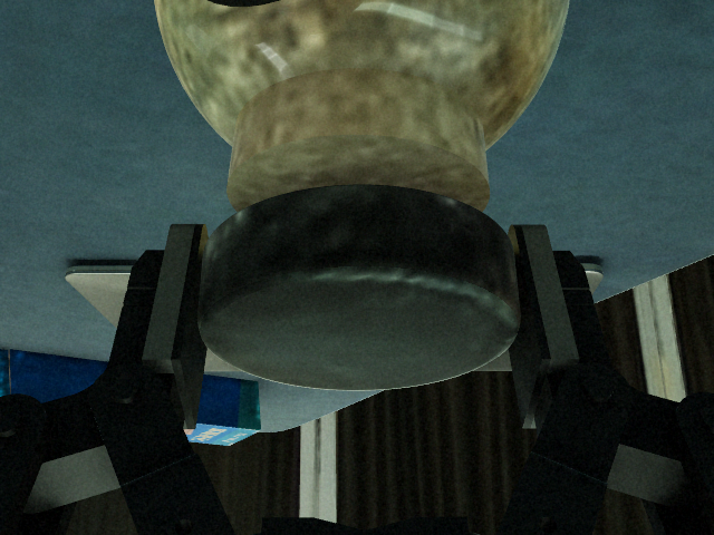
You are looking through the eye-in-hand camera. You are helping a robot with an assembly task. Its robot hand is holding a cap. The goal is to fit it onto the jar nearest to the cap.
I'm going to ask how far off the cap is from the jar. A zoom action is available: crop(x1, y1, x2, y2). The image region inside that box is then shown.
crop(130, 0, 550, 420)
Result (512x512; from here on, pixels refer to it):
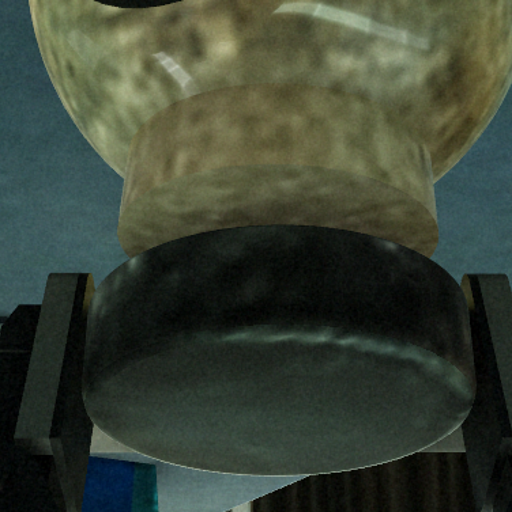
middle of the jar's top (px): (278, 243)
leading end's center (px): (278, 325)
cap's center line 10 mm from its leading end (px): (278, 378)
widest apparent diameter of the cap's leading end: 380 px
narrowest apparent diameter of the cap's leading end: 176 px
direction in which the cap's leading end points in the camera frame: [-0.01, -0.89, 0.46]
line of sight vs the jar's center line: 64.7 degrees
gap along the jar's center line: 12.3 mm
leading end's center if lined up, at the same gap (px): (277, 310)
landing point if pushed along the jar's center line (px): (279, 260)

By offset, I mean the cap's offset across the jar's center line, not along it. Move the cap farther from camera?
No

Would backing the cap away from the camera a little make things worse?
Yes

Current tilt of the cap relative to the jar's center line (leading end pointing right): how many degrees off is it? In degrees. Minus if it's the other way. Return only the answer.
-1.3

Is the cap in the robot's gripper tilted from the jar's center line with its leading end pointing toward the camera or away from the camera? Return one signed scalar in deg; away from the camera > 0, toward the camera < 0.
6.7

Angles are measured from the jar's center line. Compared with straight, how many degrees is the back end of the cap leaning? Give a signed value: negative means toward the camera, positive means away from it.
-6.7°
